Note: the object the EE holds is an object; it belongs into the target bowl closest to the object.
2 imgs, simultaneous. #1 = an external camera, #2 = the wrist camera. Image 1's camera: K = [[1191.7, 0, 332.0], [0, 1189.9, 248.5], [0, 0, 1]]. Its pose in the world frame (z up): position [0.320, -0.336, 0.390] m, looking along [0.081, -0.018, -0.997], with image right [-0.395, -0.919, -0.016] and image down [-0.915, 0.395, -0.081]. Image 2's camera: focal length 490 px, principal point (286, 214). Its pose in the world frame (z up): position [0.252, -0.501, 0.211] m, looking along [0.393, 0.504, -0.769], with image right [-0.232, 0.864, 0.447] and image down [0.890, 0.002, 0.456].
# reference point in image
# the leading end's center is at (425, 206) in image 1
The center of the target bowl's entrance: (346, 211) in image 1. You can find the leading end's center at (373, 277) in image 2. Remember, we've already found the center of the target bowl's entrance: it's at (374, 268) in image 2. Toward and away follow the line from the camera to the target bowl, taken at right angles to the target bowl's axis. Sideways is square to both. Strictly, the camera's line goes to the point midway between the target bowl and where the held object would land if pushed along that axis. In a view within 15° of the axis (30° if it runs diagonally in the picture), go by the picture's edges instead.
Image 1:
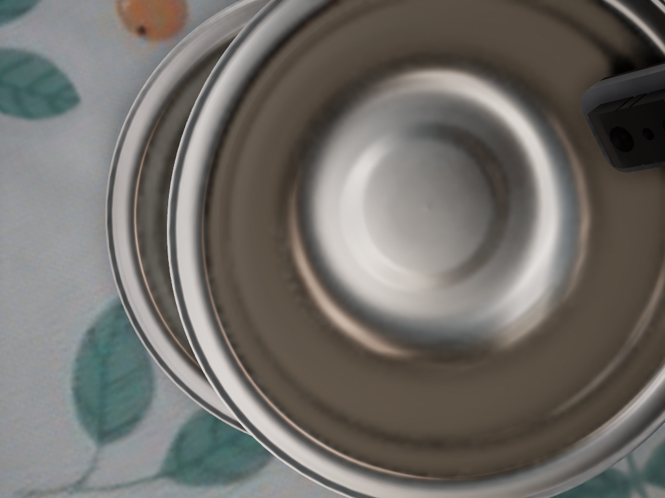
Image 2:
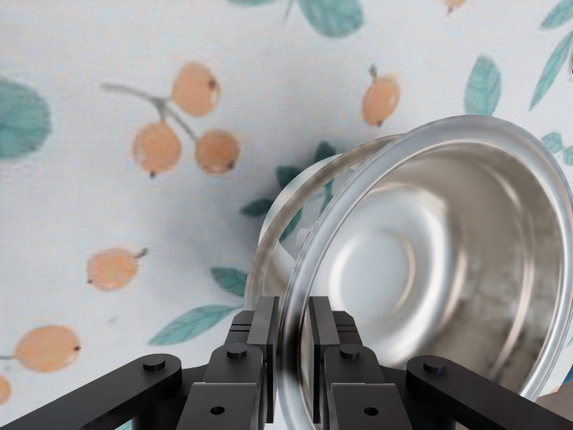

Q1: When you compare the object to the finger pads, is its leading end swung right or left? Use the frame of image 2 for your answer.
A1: left
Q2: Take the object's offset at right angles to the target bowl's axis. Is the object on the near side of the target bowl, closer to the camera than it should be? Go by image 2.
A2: Yes
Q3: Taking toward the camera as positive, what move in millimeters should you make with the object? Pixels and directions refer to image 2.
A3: -20.4 mm
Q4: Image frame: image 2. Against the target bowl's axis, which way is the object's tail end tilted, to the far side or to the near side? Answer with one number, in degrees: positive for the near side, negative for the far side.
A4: 12
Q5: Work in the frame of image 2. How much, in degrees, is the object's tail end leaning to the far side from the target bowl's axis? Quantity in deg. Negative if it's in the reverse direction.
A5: -12
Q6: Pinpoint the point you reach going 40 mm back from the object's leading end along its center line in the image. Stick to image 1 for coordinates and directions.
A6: (463, 227)
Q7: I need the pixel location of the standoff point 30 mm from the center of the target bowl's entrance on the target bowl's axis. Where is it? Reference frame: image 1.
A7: (346, 197)
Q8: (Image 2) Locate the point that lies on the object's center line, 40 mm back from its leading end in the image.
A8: (444, 312)
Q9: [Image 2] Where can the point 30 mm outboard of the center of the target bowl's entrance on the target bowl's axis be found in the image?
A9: (416, 306)
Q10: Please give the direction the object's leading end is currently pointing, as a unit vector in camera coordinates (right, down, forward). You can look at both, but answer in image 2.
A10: [-0.45, -0.19, 0.87]
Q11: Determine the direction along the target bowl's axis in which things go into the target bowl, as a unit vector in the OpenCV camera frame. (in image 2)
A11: [-0.45, -0.46, 0.77]
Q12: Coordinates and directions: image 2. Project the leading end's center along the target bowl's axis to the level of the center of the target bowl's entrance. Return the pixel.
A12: (348, 253)
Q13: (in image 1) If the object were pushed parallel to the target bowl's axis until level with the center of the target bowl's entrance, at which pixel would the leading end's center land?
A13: (421, 214)
